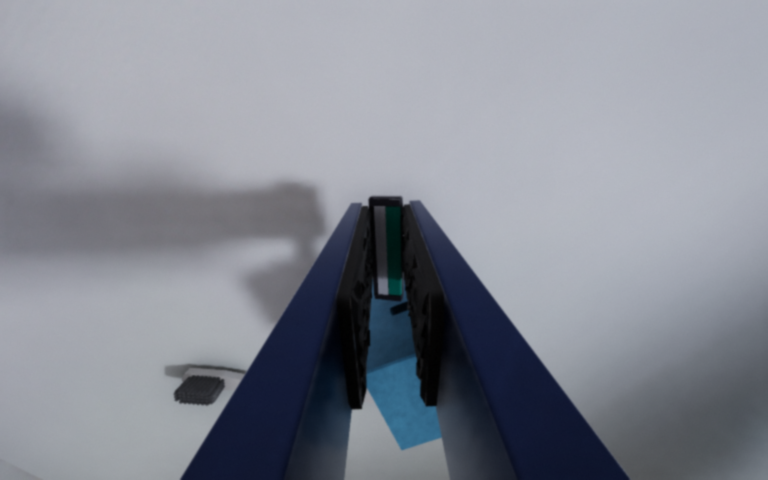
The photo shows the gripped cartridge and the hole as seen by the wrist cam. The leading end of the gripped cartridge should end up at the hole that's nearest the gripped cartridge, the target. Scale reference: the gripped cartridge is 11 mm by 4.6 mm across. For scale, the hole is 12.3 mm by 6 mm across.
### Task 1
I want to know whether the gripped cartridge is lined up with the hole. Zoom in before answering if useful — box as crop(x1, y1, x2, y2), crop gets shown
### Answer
crop(300, 150, 480, 330)
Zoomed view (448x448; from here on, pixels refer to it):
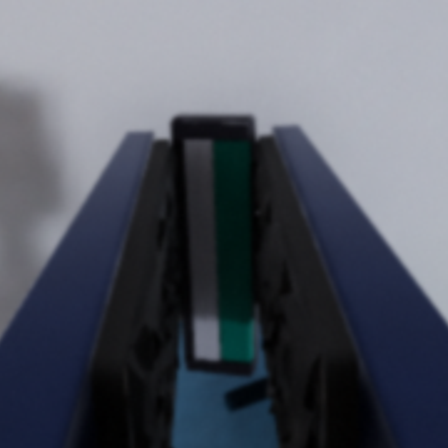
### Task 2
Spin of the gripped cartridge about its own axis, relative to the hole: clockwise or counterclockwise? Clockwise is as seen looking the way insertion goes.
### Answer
Clockwise
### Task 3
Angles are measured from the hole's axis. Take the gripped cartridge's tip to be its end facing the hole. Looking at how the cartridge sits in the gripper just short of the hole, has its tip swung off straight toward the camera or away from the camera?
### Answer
Its tip has swung 8° away from the camera.
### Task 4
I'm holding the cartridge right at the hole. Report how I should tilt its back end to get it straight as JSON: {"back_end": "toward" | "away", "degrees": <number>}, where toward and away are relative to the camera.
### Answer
{"back_end": "away", "degrees": 8}
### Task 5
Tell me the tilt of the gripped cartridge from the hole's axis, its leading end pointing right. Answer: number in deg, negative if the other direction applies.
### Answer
-19
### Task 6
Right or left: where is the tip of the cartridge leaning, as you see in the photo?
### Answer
left
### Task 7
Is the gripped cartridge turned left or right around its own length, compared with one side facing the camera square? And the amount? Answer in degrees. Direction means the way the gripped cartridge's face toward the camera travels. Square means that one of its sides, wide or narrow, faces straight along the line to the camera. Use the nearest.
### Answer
Left, 13 degrees
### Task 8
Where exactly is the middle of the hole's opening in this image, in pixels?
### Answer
(261, 389)
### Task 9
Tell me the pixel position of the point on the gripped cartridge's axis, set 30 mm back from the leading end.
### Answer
(214, 178)
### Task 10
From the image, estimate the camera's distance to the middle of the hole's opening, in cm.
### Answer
10.1 cm
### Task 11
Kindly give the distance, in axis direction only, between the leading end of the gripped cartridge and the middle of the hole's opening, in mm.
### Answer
6.5 mm
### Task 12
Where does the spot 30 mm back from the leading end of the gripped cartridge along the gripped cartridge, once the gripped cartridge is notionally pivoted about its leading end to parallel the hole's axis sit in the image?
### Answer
(139, 189)
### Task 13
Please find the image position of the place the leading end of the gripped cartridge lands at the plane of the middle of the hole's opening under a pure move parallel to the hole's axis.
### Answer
(236, 401)
